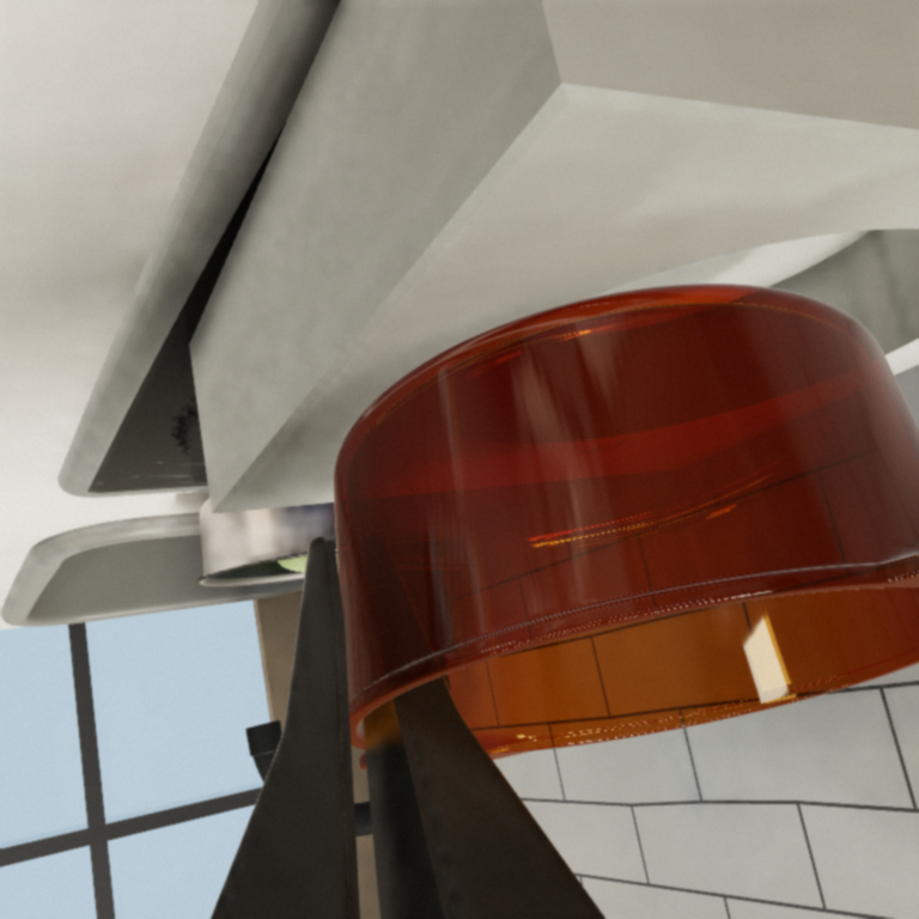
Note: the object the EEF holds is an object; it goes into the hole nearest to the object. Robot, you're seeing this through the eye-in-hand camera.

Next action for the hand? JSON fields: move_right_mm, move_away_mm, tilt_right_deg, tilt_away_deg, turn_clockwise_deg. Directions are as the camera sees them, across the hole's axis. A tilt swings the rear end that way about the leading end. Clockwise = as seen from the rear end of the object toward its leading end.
{"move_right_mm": 16.8, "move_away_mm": 4.7, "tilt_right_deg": -1, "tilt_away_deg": 12, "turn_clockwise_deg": 0}
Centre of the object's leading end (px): (599, 435)
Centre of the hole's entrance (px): (697, 362)
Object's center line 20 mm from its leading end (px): (629, 559)
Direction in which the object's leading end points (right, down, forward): [-0.15, -0.89, 0.42]
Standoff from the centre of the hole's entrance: 8 mm
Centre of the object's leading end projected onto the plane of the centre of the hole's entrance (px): (587, 382)
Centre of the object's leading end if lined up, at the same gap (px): (711, 414)
